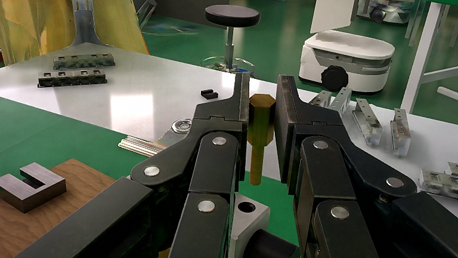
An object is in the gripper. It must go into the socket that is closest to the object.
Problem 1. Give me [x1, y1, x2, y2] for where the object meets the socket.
[170, 90, 320, 240]
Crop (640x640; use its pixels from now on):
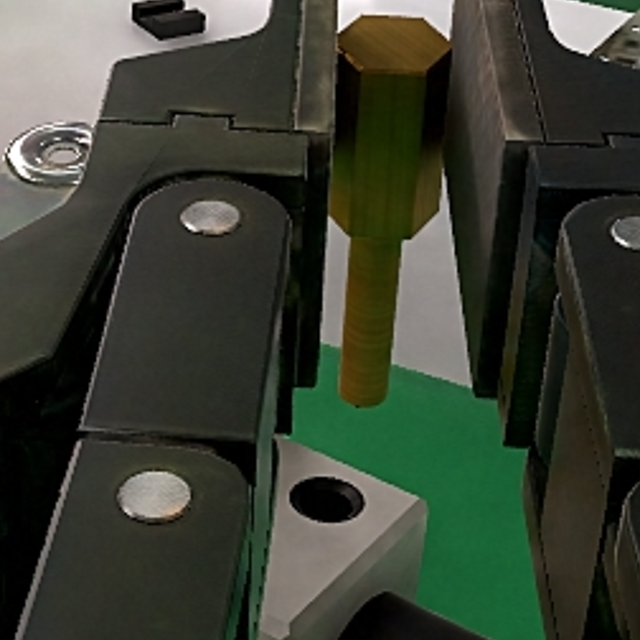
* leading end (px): (362, 396)
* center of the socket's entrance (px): (327, 499)
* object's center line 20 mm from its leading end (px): (376, 235)

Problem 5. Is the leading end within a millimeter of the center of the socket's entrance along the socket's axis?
no
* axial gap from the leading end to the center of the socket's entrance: 14.8 mm
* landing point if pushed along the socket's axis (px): (348, 516)
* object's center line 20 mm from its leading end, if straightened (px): (382, 221)

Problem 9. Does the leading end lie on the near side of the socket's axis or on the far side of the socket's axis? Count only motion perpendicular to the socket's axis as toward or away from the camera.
near side

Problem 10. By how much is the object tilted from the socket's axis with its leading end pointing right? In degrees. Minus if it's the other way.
1

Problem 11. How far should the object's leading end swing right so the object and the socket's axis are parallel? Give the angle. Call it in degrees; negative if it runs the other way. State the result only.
-1

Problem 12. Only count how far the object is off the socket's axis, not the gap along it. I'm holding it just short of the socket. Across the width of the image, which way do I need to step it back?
To the left.

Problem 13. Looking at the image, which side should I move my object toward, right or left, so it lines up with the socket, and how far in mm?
Left, 2.5 mm

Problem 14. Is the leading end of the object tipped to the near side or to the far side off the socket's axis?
far side

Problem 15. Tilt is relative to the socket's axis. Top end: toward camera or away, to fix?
away
